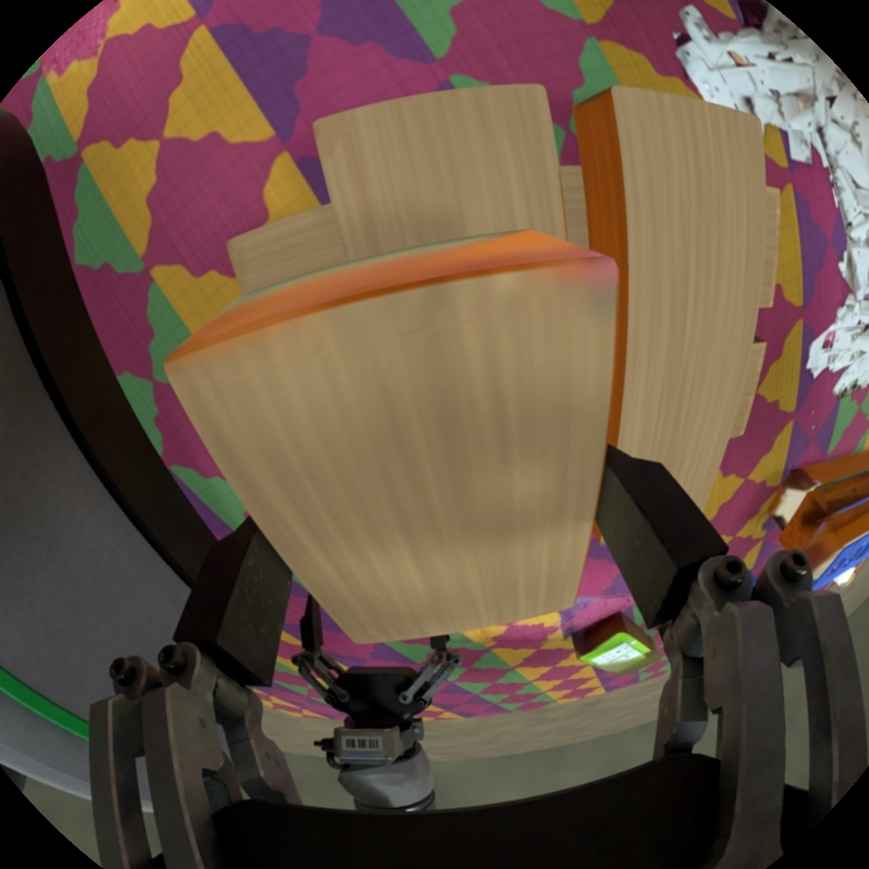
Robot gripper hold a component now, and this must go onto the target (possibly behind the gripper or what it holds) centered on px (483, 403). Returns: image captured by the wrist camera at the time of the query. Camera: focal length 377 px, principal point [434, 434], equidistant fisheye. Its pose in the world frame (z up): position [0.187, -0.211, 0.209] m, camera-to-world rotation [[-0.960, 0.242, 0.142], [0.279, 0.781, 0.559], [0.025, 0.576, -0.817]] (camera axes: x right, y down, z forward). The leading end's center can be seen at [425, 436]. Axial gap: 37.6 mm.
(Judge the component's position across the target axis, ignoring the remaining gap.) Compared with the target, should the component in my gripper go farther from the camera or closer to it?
It should go farther from the camera.
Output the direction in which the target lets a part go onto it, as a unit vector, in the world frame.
[0.00, 0.00, -1.00]
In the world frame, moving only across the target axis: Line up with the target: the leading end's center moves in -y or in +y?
+y
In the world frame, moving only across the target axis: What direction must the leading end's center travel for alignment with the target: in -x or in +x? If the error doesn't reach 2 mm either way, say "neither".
-x
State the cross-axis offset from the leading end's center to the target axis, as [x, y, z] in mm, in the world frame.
[-19.7, 17.2, 0.0]
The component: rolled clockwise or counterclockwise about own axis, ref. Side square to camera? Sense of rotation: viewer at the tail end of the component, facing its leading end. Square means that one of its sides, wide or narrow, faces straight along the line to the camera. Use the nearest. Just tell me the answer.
Counterclockwise
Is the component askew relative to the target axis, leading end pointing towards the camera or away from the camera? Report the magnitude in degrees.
1° towards
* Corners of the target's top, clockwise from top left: [309, 120], [545, 82], [563, 557], [440, 578]
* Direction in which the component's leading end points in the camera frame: [-0.08, -0.59, 0.81]
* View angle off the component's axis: 36°
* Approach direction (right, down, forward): [-0.02, -0.58, 0.82]
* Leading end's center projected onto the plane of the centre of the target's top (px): [424, 380]
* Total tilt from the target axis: 3°
